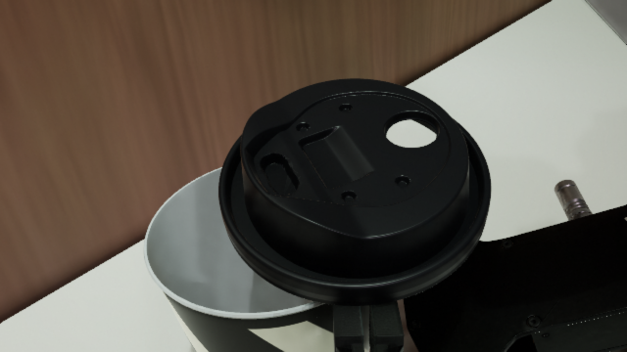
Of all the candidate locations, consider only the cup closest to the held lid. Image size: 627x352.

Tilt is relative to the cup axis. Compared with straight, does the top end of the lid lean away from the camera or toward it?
toward
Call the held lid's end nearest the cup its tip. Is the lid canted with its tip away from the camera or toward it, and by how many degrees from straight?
Tip away from the camera, 12.9°
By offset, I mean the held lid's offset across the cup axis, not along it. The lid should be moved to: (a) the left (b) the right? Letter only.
a
